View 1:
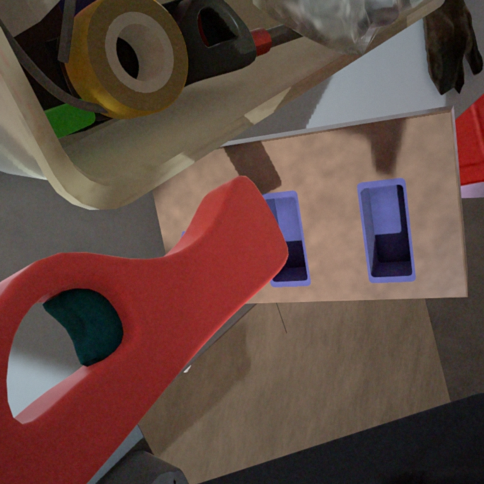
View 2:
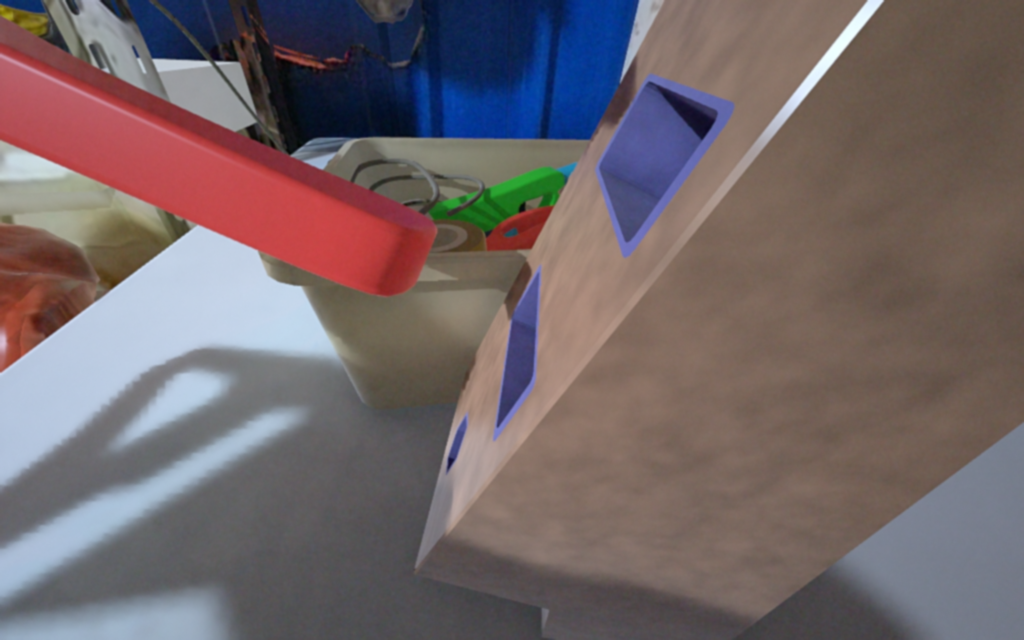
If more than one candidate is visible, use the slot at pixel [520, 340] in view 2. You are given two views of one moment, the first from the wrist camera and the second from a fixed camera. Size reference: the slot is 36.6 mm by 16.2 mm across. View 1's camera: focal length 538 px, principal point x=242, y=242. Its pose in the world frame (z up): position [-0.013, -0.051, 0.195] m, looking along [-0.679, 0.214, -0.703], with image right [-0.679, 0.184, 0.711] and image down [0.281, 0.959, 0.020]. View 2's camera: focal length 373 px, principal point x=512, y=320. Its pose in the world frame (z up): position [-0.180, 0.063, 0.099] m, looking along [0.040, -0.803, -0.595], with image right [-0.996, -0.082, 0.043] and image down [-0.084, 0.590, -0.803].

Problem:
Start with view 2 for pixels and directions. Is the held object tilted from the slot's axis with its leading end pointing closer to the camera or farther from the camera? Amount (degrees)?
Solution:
1 degree farther

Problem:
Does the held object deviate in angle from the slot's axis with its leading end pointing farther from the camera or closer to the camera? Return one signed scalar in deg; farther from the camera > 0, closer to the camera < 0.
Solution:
1

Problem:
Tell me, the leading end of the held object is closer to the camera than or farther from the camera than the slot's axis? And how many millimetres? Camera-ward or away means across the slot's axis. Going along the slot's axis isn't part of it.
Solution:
12.3 mm farther

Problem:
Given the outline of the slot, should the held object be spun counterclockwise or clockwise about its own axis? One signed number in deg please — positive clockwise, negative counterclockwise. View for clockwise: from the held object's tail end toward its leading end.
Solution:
20

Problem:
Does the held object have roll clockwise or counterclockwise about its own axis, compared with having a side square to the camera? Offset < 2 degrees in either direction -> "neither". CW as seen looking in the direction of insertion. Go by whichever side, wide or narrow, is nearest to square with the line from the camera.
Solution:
Clockwise
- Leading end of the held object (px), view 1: x=256, y=220
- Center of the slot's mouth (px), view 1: x=283, y=240
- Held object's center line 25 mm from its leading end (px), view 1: x=232, y=238
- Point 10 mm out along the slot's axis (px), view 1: x=276, y=247
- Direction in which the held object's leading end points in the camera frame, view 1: [0.34, -0.28, 0.90]
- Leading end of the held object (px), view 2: x=425, y=259
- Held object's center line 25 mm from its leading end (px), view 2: x=319, y=212
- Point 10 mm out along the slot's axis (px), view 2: x=477, y=323
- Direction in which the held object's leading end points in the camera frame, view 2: [0.90, 0.39, 0.21]
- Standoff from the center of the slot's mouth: 25.8 mm
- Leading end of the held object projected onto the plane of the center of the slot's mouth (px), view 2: x=524, y=301
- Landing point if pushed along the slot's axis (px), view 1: x=277, y=205

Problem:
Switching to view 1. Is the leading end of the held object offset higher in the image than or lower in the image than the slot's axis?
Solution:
Higher

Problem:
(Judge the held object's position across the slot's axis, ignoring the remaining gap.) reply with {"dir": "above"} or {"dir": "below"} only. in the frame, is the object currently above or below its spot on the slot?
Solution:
{"dir": "above"}

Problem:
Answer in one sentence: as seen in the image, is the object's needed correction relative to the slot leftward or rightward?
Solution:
Its needed correction is rightward.

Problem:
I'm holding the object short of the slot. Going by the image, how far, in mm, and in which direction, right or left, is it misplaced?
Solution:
2.8 mm, left
